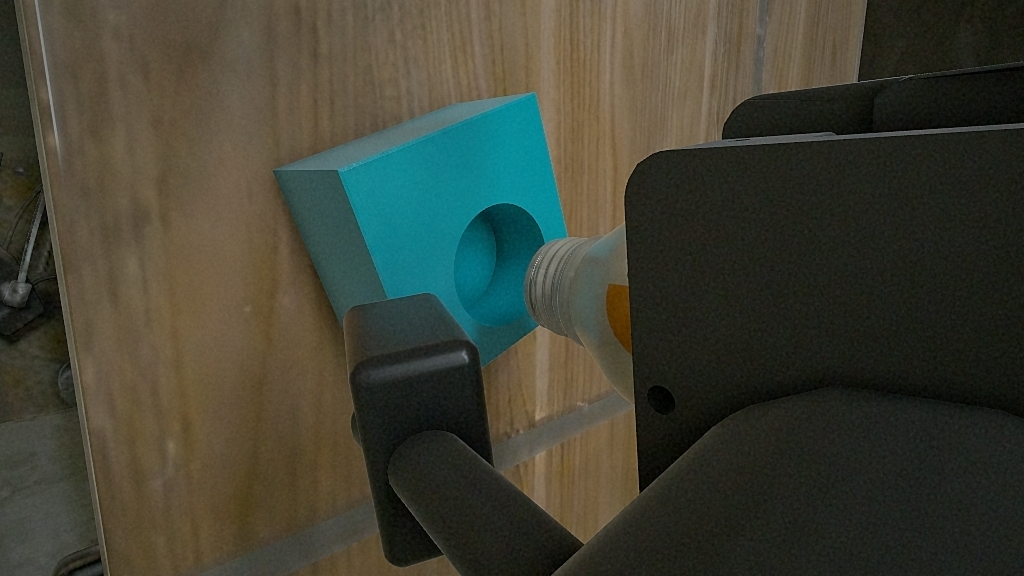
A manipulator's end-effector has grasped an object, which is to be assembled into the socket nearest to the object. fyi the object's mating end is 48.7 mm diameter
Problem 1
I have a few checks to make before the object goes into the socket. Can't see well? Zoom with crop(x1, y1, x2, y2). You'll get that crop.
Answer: crop(350, 50, 710, 410)
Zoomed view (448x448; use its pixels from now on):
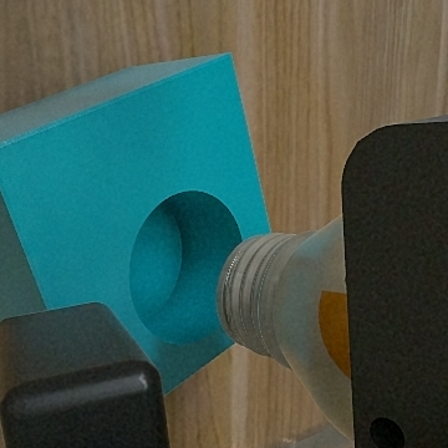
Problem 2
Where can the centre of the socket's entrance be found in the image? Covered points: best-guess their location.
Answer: (190, 268)
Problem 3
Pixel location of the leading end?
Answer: (257, 291)
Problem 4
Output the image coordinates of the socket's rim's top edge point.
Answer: (205, 192)
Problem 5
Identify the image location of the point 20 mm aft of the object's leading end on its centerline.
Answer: (309, 301)
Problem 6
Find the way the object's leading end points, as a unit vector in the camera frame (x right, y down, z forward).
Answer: [-0.65, -0.14, 0.74]
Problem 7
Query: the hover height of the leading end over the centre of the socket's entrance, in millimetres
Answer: 33.5
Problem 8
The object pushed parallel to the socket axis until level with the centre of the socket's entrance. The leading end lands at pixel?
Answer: (181, 276)
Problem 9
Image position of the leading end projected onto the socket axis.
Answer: (266, 282)
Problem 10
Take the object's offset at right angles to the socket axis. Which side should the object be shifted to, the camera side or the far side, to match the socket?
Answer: The far side, 3.5 mm.
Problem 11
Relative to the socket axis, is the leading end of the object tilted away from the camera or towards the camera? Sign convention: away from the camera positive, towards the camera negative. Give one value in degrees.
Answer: 2.2
